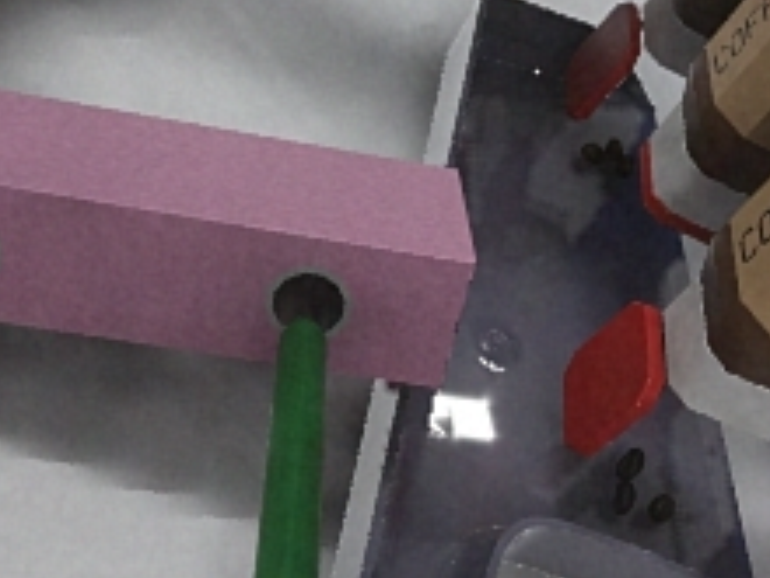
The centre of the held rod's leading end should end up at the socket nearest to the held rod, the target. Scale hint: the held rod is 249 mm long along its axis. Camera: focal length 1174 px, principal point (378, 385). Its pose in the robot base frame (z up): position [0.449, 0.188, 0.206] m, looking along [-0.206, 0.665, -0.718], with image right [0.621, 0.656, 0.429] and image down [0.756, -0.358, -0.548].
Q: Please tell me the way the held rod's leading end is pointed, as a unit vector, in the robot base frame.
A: [-0.60, 0.74, -0.31]
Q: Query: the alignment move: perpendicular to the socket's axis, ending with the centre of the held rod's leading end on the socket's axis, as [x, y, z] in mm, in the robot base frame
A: [-1.0, 0.3, 2.9]
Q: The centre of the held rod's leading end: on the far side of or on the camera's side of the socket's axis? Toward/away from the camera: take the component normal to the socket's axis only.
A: Far side
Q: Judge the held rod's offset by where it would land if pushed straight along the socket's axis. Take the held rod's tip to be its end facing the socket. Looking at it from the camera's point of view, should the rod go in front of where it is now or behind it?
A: front
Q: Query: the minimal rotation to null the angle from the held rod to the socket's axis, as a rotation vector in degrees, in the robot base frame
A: [0, 1, 1]
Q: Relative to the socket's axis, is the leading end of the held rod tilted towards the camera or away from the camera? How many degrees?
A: Away, 1.0°
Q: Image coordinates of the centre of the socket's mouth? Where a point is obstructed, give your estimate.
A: (308, 304)
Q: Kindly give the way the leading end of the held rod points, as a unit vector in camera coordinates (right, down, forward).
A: [-0.02, -0.55, 0.84]
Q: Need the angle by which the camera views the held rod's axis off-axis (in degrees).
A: 30.2°
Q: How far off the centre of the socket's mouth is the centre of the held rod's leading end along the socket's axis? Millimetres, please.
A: 1 mm
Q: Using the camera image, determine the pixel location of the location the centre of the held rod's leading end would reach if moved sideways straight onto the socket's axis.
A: (308, 308)
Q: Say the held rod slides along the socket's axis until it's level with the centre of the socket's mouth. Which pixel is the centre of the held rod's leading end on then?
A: (304, 318)
